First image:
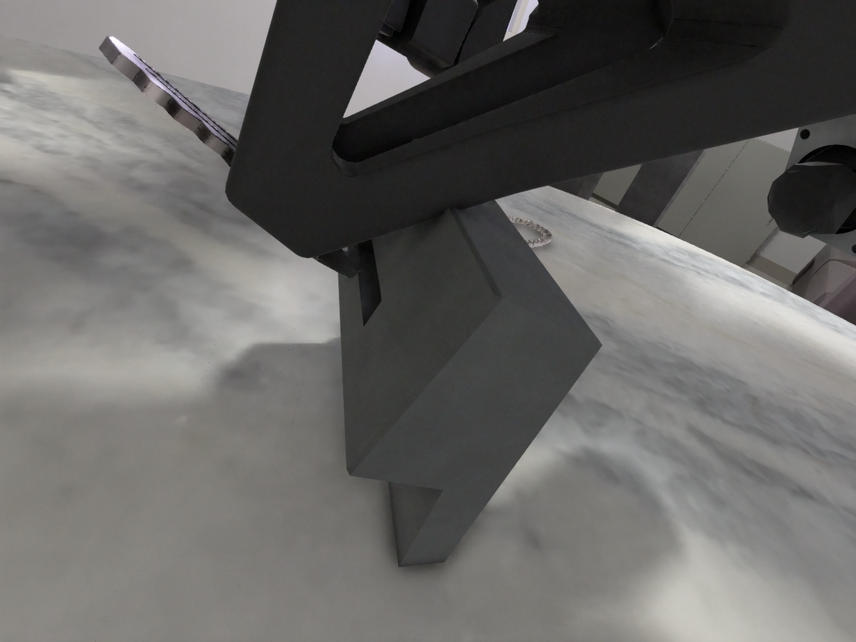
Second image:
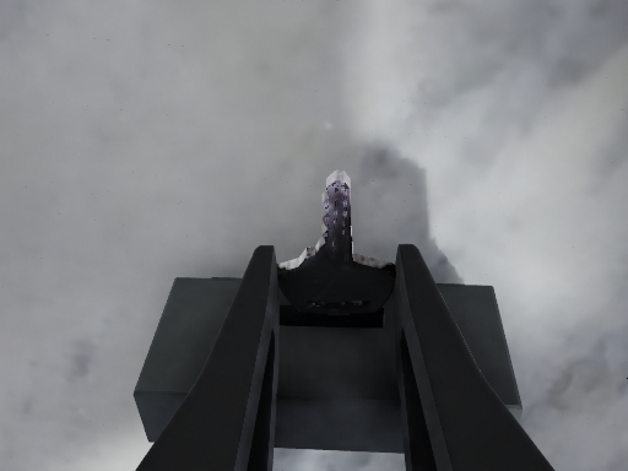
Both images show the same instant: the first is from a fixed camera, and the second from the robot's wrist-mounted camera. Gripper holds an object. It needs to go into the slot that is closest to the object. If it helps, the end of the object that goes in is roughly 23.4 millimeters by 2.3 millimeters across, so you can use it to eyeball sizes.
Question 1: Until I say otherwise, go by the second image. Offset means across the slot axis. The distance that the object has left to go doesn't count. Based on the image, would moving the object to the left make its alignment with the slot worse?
No
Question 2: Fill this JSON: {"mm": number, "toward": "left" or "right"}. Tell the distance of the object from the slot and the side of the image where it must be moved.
{"mm": 3, "toward": "left"}
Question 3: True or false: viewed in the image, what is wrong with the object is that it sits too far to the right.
True
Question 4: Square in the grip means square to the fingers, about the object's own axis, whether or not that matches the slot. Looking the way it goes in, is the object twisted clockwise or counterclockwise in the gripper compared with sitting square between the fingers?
It's twisted clockwise in the gripper.
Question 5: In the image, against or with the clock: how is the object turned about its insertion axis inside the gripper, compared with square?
with the clock
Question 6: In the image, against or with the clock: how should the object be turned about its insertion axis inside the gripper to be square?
against the clock
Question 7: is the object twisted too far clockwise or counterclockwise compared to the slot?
counterclockwise
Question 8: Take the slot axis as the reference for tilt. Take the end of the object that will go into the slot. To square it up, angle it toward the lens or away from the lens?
Toward the lens
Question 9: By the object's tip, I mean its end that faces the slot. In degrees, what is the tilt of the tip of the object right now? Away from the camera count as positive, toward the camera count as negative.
+18°
